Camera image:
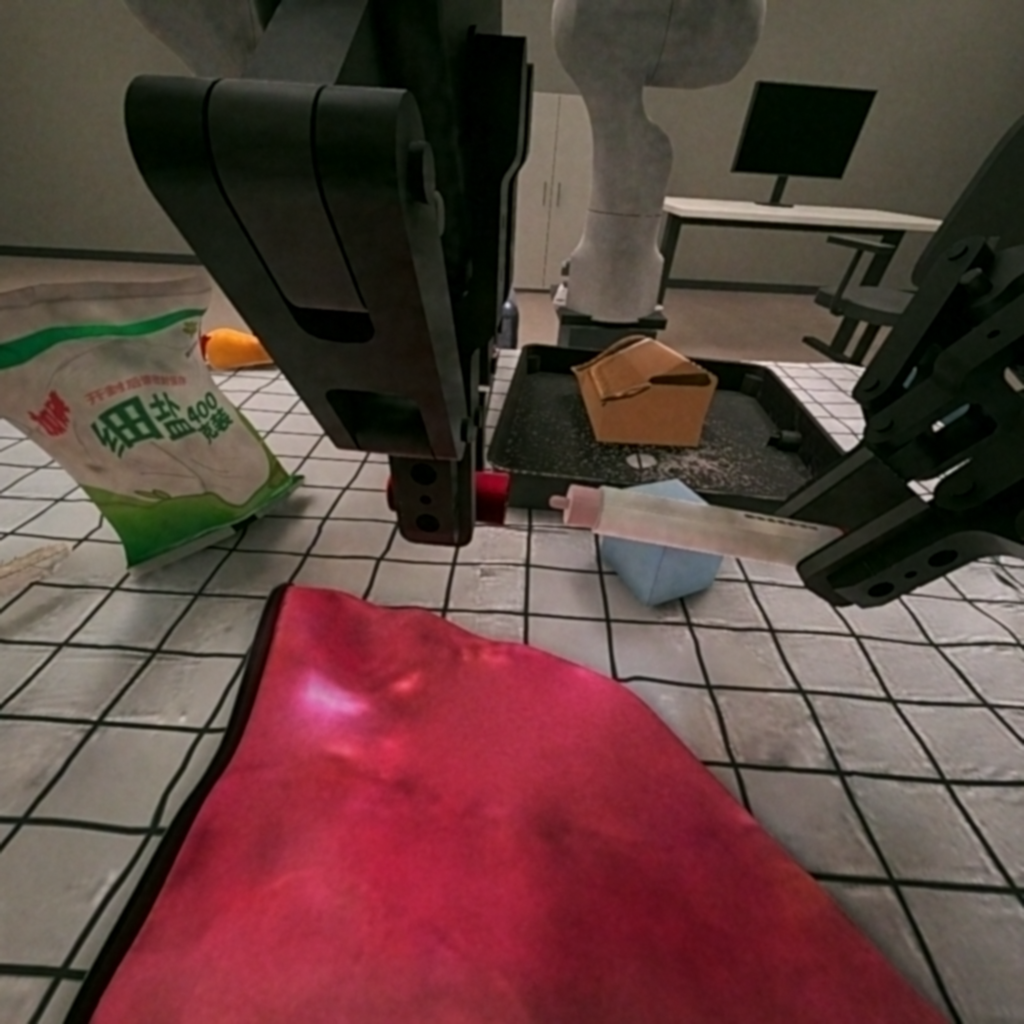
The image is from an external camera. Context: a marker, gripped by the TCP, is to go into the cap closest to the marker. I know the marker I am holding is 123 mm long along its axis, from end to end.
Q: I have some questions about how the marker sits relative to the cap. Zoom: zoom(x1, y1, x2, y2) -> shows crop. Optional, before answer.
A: zoom(470, 360, 730, 620)
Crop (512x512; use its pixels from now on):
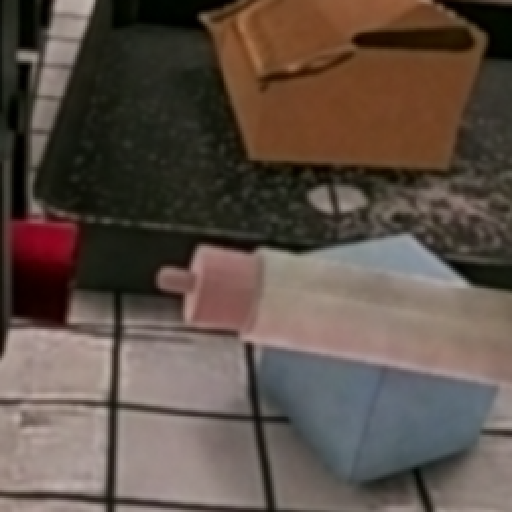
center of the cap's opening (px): (72, 275)
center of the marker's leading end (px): (156, 277)
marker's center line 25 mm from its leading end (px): (308, 303)
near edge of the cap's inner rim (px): (70, 275)
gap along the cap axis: 13.4 mm
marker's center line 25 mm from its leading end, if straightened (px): (313, 291)
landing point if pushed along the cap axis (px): (73, 269)
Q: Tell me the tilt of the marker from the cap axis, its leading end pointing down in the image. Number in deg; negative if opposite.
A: -5
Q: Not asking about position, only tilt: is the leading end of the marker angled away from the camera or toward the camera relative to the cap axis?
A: toward
